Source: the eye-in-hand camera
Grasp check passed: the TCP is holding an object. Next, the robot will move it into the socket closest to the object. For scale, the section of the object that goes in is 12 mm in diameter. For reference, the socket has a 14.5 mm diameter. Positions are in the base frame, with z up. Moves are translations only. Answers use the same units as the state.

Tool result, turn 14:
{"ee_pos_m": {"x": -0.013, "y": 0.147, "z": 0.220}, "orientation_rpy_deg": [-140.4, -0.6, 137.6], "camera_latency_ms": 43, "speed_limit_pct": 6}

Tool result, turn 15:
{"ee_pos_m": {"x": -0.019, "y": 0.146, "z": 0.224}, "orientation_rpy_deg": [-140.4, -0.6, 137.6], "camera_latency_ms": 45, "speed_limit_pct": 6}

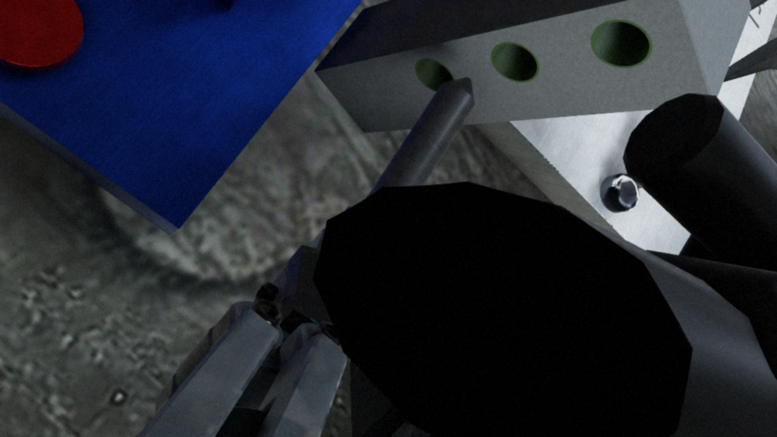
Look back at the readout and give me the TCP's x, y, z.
{"x": -0.019, "y": 0.146, "z": 0.224}
